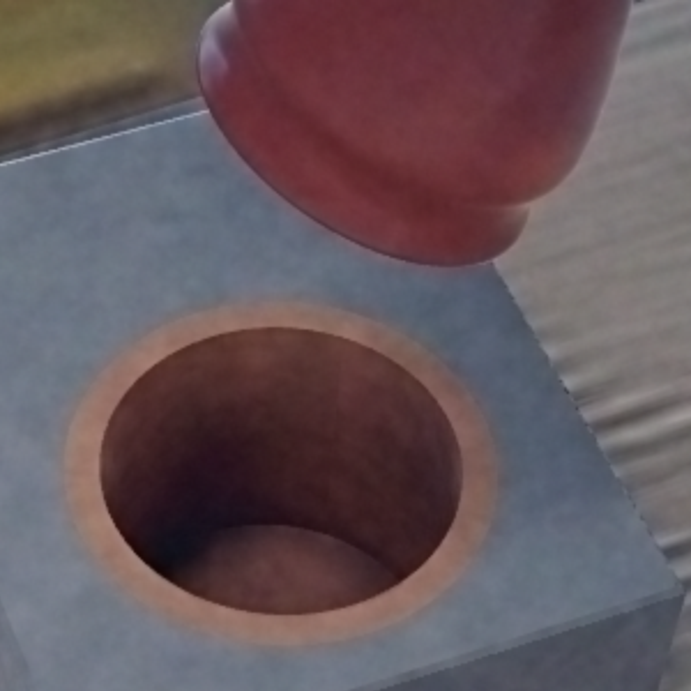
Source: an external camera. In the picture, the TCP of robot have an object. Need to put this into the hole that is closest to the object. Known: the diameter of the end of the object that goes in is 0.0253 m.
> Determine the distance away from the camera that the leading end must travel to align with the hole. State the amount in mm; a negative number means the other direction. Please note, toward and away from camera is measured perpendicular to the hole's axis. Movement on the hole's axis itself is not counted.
0.5
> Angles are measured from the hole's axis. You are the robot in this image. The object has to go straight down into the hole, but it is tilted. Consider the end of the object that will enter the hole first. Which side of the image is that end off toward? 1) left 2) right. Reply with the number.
1
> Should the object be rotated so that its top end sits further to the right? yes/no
no
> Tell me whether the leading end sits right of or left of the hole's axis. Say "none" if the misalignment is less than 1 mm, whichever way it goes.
right
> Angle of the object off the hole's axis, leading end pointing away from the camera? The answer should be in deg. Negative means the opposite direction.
-10
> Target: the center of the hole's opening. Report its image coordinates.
[281, 465]
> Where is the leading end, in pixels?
[358, 138]
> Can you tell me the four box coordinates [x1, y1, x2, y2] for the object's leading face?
[190, 8, 520, 276]
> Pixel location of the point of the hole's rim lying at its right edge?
[462, 480]
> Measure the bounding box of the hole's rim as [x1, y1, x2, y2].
[100, 328, 462, 613]
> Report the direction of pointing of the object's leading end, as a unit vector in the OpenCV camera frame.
[-0.45, 0.58, 0.68]
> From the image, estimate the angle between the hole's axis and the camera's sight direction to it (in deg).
38°
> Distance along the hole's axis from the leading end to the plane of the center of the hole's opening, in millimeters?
35.8 mm
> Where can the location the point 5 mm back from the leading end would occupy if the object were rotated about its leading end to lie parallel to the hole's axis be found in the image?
[364, 82]
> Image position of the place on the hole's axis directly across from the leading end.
[304, 129]
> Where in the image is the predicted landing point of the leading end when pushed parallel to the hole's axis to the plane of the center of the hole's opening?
[327, 474]
